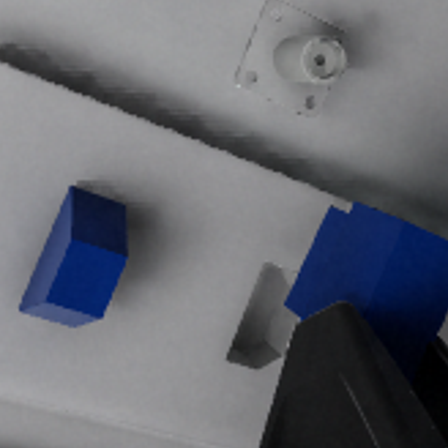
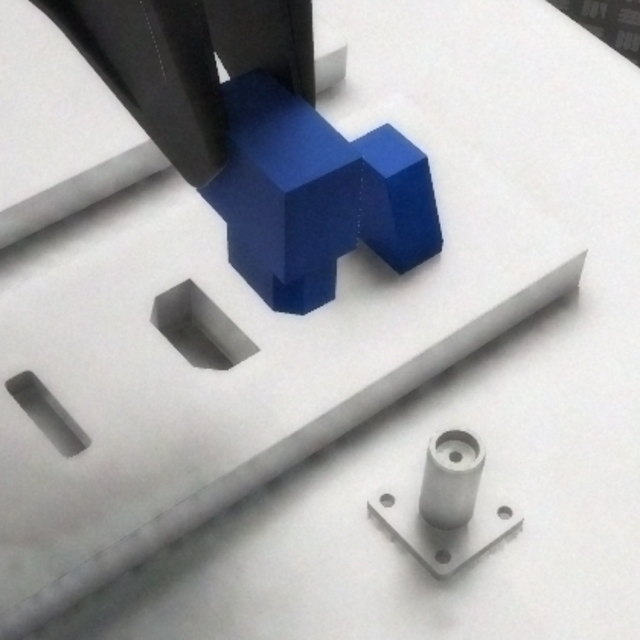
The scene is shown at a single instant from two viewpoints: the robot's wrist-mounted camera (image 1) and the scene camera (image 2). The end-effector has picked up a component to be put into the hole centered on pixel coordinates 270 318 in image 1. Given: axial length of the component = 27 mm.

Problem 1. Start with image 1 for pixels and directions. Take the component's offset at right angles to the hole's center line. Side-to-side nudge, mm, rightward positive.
-2.3 mm
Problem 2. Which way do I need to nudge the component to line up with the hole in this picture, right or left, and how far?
Left, 2.3 mm
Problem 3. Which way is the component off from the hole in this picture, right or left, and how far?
Right, 2.3 mm
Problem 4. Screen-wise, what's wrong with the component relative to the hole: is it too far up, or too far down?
It's too far up on the screen.
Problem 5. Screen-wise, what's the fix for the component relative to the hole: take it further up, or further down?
Take it further down on the screen.
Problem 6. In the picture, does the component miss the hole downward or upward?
It misses upward in the picture.
